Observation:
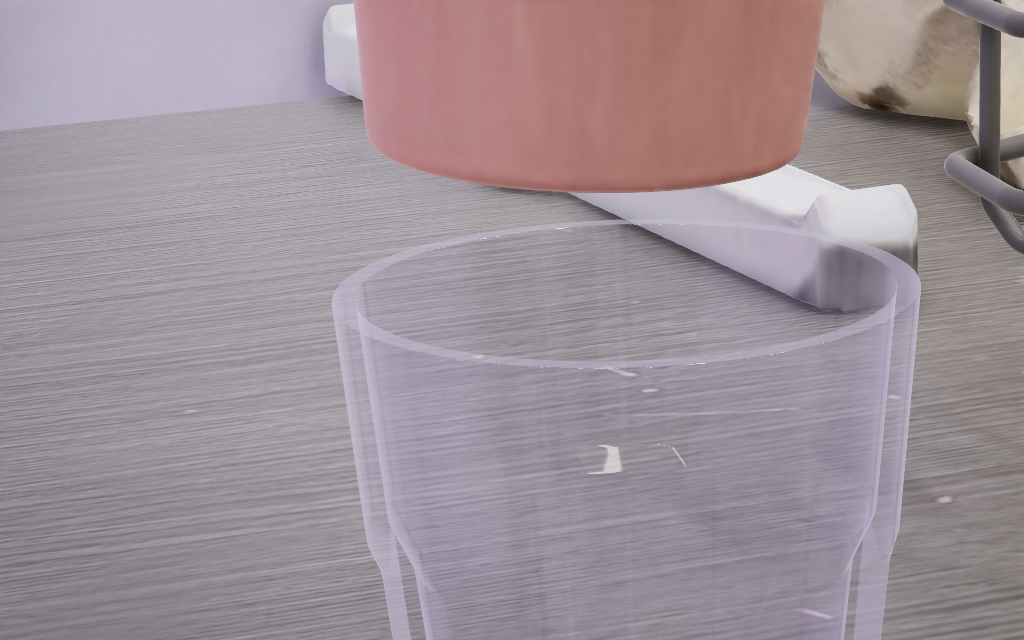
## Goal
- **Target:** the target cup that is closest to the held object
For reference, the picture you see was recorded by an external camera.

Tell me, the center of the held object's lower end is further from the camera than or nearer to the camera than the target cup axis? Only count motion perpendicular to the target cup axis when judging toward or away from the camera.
nearer
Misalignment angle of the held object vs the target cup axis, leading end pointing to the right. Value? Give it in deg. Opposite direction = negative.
-3
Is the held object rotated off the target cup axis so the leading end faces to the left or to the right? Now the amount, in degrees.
3° left
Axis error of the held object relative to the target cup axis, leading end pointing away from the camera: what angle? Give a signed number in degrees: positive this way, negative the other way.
0
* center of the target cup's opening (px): (625, 286)
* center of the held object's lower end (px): (584, 152)
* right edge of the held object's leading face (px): (798, 157)
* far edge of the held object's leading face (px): (584, 110)
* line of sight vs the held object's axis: 78°
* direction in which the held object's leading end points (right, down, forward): [-0.02, 0.96, 0.26]
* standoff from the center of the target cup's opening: 20.0 mm
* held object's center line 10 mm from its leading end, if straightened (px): (582, 82)
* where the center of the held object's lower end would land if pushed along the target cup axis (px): (589, 290)
